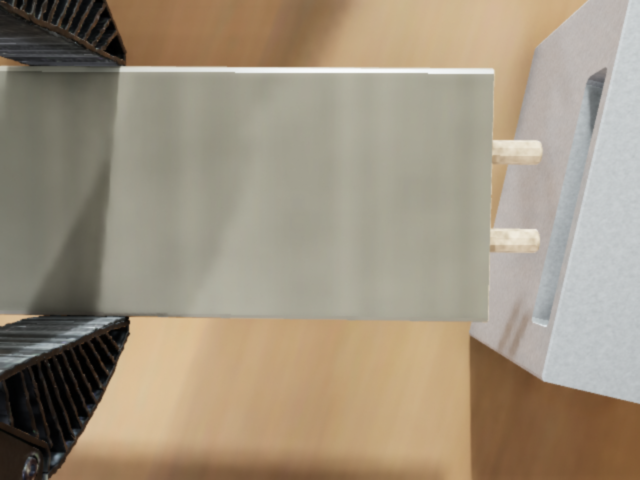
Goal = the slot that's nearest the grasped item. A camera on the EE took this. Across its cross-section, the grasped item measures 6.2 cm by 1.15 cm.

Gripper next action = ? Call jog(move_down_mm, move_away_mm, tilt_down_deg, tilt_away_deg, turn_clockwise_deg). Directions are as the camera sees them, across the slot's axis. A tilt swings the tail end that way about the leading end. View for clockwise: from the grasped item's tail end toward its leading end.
jog(-1.4, 0.2, -13, 0, -4)
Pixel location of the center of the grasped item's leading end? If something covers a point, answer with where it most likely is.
x=539, y=197
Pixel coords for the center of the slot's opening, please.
x=568, y=198
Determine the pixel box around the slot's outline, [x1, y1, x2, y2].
[530, 65, 608, 327]
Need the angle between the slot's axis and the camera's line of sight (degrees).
73°
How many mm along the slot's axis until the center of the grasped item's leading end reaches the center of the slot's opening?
7.1 mm
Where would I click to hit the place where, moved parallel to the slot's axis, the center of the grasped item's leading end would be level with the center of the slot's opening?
x=566, y=203
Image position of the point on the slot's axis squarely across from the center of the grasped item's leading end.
x=540, y=191
